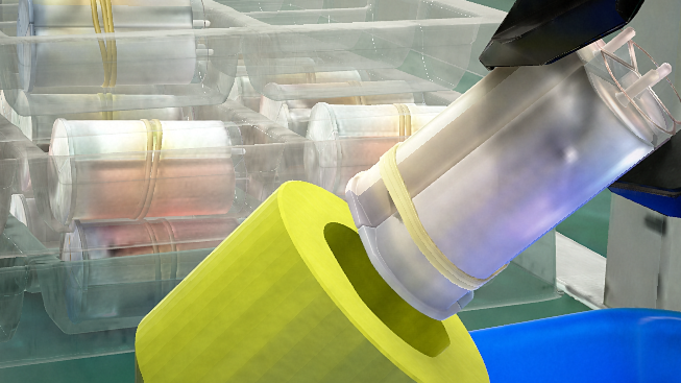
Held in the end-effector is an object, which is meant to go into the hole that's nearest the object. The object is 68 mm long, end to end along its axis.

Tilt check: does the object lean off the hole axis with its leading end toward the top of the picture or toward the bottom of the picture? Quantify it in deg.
4° up
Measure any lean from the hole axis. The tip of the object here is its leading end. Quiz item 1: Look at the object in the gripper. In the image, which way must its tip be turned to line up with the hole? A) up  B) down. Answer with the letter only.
B
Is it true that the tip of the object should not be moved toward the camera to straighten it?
No
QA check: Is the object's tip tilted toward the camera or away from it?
The tip is tilted 10° away from the camera.
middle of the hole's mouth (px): (388, 290)
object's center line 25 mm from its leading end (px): (492, 181)
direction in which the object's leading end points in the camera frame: [-0.71, 0.57, 0.40]
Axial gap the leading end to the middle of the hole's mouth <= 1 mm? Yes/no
no
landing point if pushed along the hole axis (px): (375, 277)
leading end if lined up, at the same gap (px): (421, 260)
